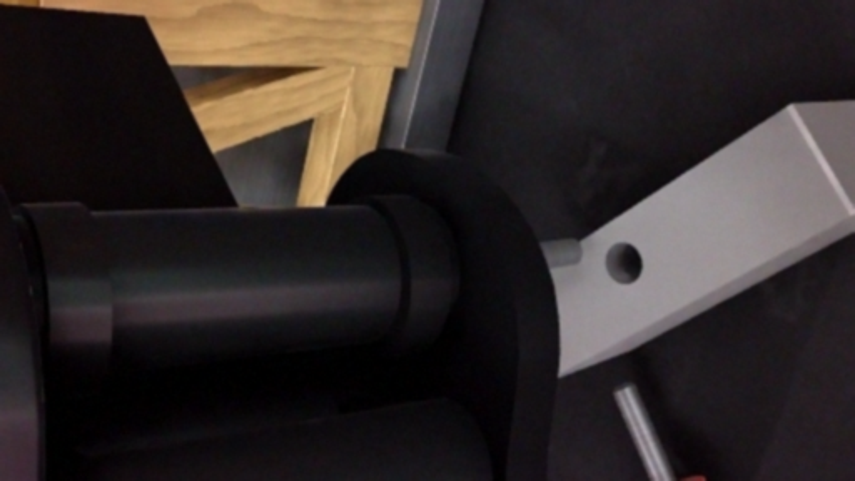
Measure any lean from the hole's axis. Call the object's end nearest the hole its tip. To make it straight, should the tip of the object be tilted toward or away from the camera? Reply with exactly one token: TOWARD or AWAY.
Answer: AWAY
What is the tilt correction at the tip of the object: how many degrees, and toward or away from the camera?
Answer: 7° away from the camera
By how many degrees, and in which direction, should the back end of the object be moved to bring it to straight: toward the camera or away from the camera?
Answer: 7°, toward the camera
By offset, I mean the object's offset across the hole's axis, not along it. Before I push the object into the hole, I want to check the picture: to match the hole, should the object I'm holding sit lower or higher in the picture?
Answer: lower
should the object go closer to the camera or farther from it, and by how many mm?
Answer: closer to the camera, 7.1 mm
